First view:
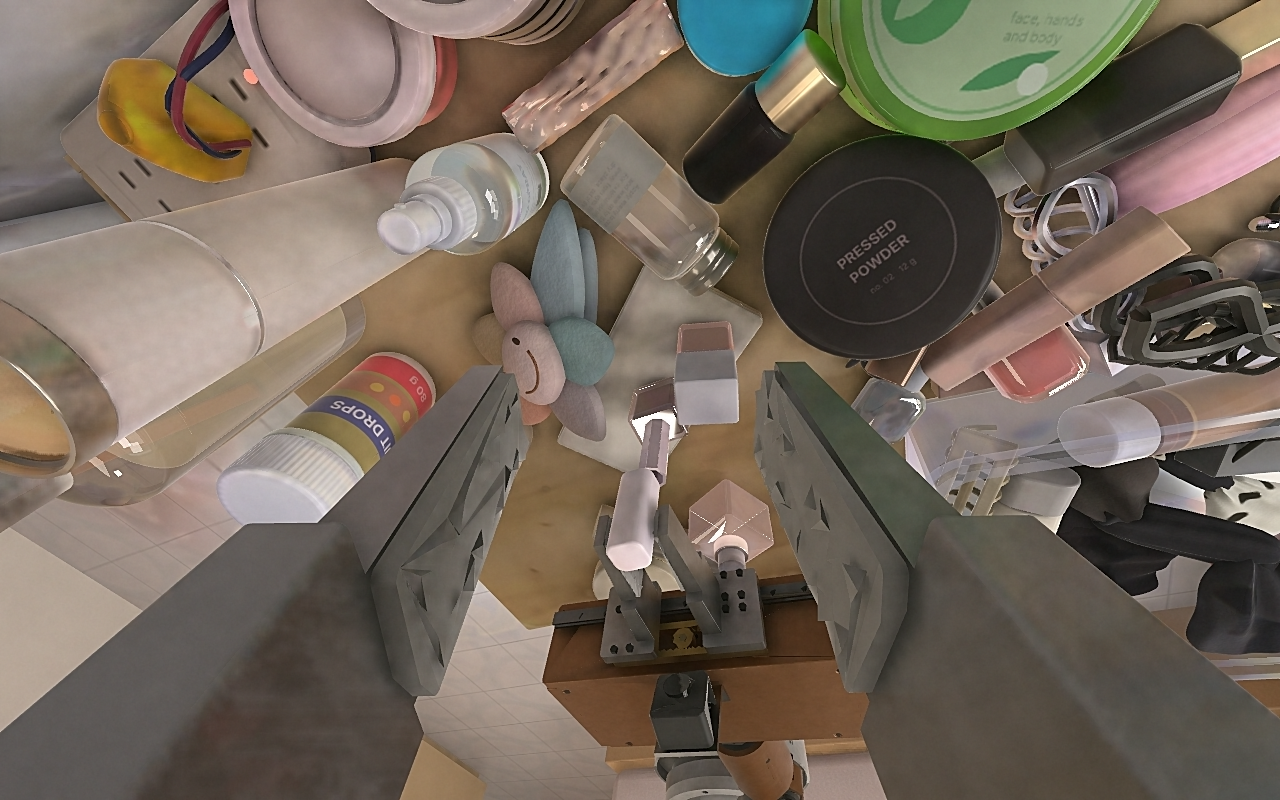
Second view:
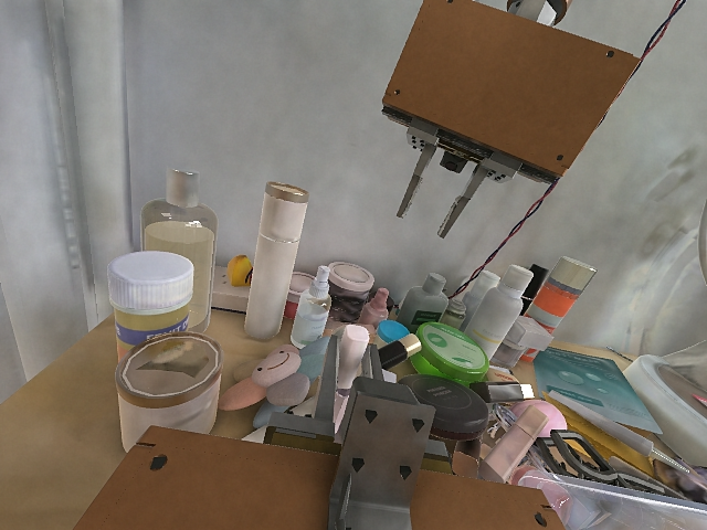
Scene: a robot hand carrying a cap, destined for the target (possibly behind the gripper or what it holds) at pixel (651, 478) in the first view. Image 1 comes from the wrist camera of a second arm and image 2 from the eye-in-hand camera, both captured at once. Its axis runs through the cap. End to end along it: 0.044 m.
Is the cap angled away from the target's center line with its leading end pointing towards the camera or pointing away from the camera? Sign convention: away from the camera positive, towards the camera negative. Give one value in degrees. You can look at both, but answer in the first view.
1
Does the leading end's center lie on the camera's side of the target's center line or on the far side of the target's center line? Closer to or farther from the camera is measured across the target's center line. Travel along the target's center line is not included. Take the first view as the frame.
Camera's side
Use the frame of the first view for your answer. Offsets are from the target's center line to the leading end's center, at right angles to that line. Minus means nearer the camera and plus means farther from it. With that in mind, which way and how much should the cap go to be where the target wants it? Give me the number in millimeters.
+1.6 mm
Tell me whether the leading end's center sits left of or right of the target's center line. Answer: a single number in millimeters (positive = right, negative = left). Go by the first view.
-5.0
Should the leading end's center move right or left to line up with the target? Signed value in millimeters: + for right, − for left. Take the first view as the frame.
5.0
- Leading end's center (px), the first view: (640, 482)
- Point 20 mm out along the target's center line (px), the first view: (647, 509)
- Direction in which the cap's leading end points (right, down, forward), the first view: [0.11, -0.54, 0.84]
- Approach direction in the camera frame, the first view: [0.11, -0.55, 0.83]
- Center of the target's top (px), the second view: (343, 389)
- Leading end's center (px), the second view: (340, 379)
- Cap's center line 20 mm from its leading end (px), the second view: (348, 358)
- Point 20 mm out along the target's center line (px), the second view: (351, 369)
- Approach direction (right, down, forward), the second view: [-0.28, 0.89, 0.37]
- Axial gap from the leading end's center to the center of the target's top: 5.2 mm
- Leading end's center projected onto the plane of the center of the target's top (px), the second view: (338, 384)
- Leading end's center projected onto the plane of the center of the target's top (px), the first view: (641, 474)
